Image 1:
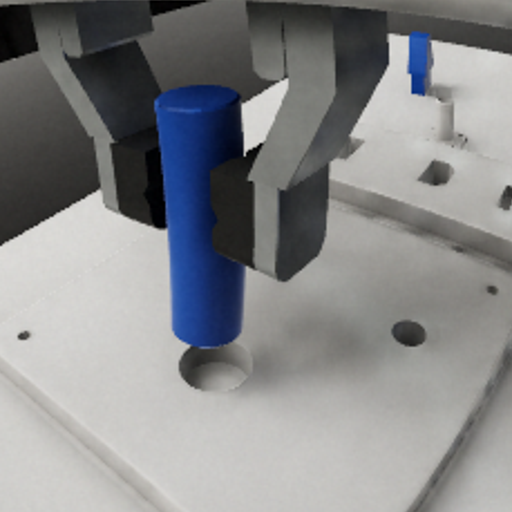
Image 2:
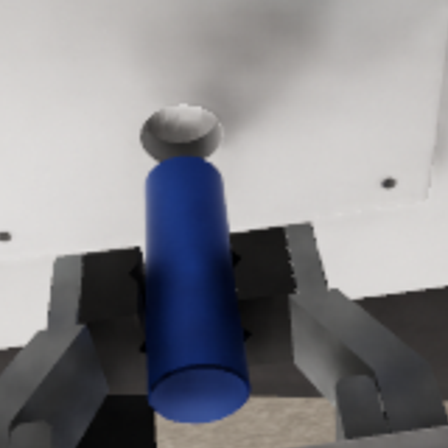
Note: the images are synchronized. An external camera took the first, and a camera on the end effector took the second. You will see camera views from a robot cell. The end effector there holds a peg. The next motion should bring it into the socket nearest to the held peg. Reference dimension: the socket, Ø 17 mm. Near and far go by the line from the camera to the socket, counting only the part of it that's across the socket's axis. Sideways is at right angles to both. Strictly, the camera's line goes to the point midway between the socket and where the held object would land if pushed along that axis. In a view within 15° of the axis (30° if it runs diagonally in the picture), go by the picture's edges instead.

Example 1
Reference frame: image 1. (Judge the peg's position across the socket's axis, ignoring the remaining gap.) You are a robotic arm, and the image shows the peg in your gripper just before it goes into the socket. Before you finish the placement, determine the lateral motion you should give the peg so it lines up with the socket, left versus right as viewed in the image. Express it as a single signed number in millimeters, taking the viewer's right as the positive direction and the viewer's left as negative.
+2 mm
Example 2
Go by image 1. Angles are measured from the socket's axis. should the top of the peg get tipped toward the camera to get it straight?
yes
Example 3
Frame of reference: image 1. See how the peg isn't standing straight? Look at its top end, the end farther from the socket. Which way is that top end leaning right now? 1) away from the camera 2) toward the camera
1
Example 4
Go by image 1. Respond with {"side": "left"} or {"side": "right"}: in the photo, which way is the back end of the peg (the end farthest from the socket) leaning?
{"side": "right"}
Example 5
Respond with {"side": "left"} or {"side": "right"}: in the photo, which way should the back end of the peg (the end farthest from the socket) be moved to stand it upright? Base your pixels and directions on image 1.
{"side": "left"}
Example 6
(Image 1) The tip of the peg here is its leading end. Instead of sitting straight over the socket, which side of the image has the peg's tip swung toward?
Left
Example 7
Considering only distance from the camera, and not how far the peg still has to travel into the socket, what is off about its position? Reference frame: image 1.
It is too close to the camera
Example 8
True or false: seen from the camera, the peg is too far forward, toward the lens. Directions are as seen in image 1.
True
